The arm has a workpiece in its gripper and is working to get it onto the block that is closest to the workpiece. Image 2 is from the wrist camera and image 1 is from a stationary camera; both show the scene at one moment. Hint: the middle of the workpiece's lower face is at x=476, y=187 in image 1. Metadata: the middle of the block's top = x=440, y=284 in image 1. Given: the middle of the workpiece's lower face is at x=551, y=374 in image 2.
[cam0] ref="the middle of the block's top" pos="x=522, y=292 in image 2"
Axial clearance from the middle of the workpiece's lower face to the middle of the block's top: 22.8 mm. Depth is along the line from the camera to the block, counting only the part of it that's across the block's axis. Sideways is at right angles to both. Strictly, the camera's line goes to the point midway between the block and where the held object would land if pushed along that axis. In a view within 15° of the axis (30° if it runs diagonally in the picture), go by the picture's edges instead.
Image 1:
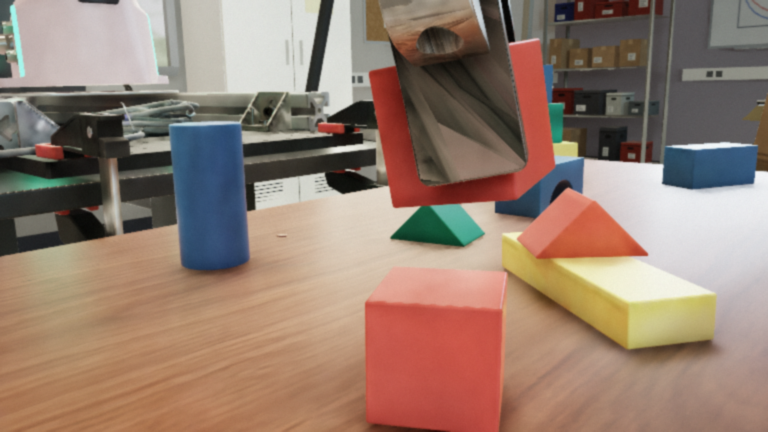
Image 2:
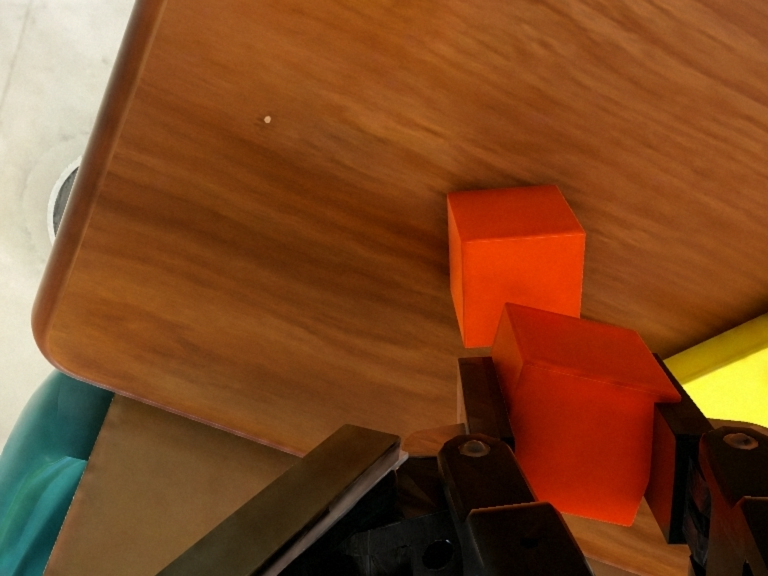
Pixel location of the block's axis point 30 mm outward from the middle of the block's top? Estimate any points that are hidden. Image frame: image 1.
x=440, y=157
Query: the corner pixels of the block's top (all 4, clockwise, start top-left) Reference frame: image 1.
x=391, y=265, x=508, y=270, x=502, y=309, x=363, y=301
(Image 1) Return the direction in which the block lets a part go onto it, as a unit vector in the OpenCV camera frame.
[0.02, 0.98, 0.20]
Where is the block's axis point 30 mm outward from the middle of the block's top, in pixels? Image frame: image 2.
x=551, y=364
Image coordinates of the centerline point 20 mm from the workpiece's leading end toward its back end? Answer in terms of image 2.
x=569, y=420
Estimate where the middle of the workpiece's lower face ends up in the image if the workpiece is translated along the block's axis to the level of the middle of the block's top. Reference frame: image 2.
x=530, y=320
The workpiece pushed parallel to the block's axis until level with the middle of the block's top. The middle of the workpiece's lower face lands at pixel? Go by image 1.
x=475, y=284
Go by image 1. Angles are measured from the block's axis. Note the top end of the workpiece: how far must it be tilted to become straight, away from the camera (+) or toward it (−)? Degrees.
2°
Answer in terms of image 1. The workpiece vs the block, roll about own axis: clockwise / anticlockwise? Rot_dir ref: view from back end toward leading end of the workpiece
clockwise
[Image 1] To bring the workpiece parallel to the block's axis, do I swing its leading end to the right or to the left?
left
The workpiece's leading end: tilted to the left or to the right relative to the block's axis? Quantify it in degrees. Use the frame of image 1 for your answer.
10 degrees right
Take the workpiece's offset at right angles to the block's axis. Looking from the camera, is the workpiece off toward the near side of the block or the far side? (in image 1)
Far side
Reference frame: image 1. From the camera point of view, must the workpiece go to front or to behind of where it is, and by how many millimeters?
To front, 1 mm
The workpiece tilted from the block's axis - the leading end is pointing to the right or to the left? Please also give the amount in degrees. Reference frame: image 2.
0 degrees
